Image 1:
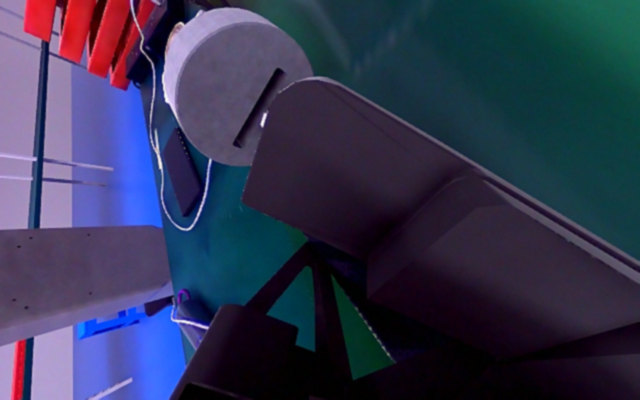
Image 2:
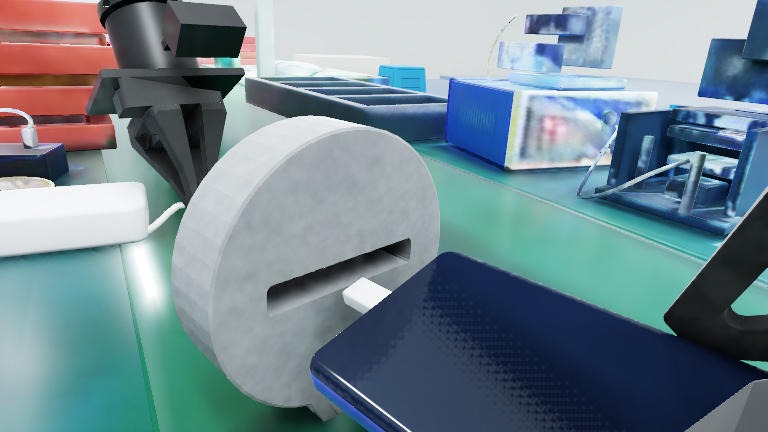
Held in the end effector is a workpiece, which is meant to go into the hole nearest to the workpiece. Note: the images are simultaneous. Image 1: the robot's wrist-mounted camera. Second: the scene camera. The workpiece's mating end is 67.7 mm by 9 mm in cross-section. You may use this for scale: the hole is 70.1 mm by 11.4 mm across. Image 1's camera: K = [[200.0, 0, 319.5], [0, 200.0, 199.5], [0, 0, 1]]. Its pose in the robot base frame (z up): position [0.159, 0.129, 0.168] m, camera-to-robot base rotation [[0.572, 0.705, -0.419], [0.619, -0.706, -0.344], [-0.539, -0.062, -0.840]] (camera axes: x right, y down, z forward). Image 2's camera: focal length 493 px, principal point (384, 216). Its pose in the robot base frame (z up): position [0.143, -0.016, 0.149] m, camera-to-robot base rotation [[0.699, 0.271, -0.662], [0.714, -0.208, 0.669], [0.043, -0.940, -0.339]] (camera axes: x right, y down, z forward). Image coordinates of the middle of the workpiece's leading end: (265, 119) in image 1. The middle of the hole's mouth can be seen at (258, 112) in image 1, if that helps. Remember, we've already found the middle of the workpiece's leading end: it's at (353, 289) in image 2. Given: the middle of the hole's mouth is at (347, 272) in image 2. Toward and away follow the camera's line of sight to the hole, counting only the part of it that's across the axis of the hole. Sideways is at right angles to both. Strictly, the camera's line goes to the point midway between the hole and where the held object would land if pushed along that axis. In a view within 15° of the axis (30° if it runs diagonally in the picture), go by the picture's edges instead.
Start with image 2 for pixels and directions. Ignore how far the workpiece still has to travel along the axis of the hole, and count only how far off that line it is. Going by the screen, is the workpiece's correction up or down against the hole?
The correction is up on the screen.
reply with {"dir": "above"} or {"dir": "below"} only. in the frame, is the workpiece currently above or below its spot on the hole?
{"dir": "below"}
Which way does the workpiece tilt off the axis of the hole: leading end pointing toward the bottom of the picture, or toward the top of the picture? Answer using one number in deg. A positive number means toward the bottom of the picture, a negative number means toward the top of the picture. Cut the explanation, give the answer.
0.7
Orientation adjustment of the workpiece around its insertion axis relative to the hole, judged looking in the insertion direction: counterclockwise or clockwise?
clockwise
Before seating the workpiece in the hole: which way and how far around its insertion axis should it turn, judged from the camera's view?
clockwise 15.2°
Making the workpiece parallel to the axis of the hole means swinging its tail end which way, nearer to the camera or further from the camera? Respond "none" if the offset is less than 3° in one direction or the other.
none
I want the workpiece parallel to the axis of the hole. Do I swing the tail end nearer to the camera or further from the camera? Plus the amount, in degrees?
0.2° nearer
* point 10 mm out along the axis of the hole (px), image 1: (264, 118)
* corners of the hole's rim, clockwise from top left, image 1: (277, 66), (288, 75), (243, 149), (231, 145)
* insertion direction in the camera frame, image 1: [-0.57, -0.71, 0.42]
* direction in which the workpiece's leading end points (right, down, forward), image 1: [-0.57, -0.70, 0.43]
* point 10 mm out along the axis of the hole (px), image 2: (365, 282)
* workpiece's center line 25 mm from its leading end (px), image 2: (402, 316)
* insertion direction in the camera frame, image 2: [-0.70, -0.27, 0.66]
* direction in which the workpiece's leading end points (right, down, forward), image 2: [-0.71, -0.26, 0.66]
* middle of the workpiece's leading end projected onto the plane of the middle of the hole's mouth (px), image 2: (344, 284)
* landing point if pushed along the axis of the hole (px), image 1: (262, 115)
